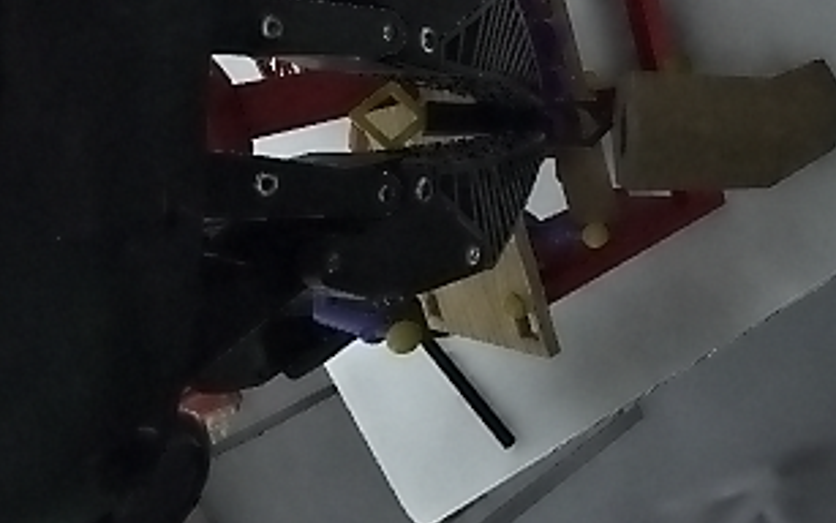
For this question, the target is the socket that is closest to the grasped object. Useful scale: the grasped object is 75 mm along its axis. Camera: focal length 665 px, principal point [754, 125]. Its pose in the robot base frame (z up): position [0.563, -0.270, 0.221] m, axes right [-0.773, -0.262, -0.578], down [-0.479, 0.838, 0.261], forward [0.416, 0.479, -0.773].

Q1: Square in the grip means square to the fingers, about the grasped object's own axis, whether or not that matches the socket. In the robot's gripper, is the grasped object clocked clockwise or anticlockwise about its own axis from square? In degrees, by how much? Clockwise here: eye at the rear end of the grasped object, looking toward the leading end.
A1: Can't tell exactly from this view: probably between 13 degrees clockwise and 15 degrees anticlockwise. A closer look or another angle would help.

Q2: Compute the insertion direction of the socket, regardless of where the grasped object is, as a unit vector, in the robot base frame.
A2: [-0.56, -0.04, -0.83]

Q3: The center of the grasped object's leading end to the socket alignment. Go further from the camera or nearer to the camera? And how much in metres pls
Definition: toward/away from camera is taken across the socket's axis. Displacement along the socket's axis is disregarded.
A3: Hard to tell from this view: somewhere between 0.004 m nearer and 0.014 m further. I'd look again from closer, or from another side.

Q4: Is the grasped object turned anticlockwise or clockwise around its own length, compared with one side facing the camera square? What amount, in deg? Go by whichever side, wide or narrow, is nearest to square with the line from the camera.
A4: Hard to tell from this view: probably between 8 degrees clockwise and 20 degrees anticlockwise. I'd look again from closer, or from another side.

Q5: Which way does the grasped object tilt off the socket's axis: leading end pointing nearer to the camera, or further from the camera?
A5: Further

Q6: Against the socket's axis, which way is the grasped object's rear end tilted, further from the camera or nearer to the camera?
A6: Nearer

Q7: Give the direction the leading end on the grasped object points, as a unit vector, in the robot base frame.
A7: [-0.45, 0.06, -0.89]

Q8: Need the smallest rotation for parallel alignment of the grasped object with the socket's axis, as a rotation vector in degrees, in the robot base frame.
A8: [-5, 7, 3]
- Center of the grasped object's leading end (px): [612, 125]
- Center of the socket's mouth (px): [623, 130]
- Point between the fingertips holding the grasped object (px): [525, 120]
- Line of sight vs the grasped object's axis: 70 degrees
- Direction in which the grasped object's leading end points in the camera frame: [0.85, 0.03, 0.53]
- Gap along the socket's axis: 0.003 m
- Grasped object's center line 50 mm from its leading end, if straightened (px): [446, 122]
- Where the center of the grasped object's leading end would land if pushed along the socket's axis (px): [622, 125]
